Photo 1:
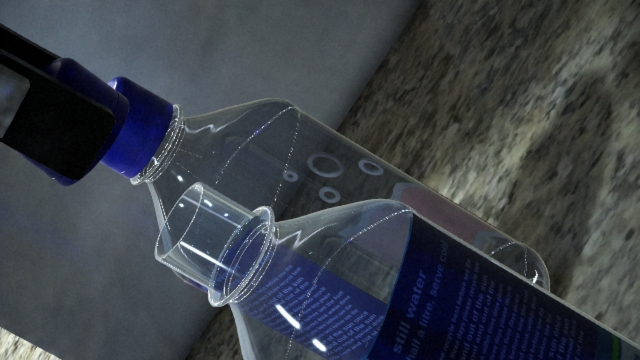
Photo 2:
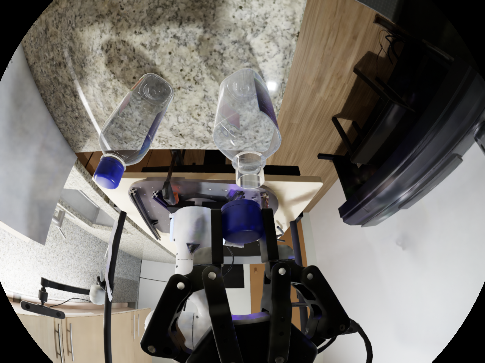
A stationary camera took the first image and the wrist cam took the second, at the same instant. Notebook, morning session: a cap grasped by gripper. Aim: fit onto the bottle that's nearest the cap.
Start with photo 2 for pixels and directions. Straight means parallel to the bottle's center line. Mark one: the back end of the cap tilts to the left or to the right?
right
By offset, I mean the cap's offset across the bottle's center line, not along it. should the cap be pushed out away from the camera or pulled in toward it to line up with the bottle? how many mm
pushed out away from the camera, 7.1 mm
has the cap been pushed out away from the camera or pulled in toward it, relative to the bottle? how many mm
pulled in toward the camera, 7.1 mm
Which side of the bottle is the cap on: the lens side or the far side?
the lens side
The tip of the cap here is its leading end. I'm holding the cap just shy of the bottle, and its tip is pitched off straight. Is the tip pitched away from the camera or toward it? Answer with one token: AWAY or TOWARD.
AWAY
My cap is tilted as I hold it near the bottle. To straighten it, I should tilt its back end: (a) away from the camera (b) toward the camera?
a
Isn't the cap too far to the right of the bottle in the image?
No
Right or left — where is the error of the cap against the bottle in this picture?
Left
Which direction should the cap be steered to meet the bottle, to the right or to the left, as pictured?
It should be steered to the right.
